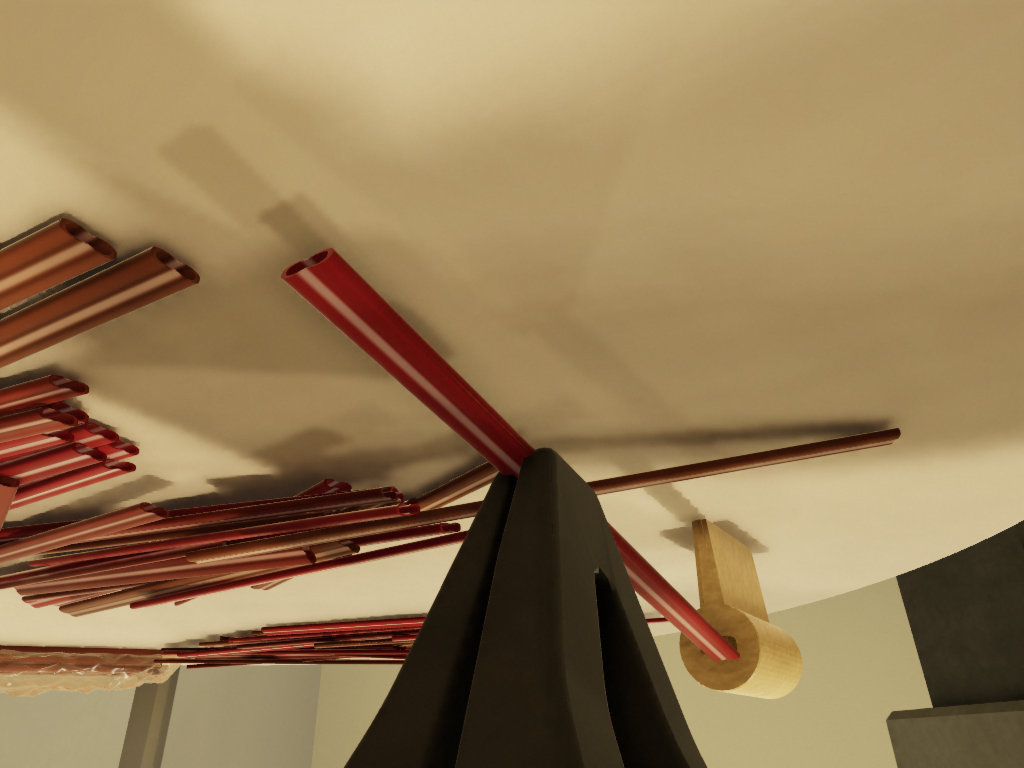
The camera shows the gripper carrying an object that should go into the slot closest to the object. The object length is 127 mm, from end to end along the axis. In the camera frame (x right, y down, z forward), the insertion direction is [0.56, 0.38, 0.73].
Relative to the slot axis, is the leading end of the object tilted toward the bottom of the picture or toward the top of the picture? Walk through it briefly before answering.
Leading end at [725, 656]
50 mm back along its center line: [638, 574]
If it were straight, that would be at [622, 627]
The difference has a component of 56.0 px toward the top of the picture
At about 6.42 px/mm, that's 56.0 / 6.42 = 8.7 mm
Its back end leans asin(8.7 / 50) = 10° that way, so its leading end points toward the bottom of the picture
Final answer: down
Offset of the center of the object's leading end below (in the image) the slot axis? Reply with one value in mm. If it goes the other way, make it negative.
+1.6
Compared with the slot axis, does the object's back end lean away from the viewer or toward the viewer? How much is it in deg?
0 deg
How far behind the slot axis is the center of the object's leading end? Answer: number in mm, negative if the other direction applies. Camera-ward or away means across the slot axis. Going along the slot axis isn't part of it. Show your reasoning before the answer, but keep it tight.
Leading end at [725, 656], slot at [718, 646]
Gap along the axis ≈ 4.3 mm
Pushed straight in, it lands at [732, 657]
Its miss has a component of 15.8 px toward the viewer
Scale that way ≈ 4.64 px/mm
Offset = 15.8 / 4.64 = 3.4 mm
Final answer: -3.4
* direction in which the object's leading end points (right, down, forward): [0.50, 0.54, 0.68]
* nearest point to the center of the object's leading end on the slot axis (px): [711, 644]
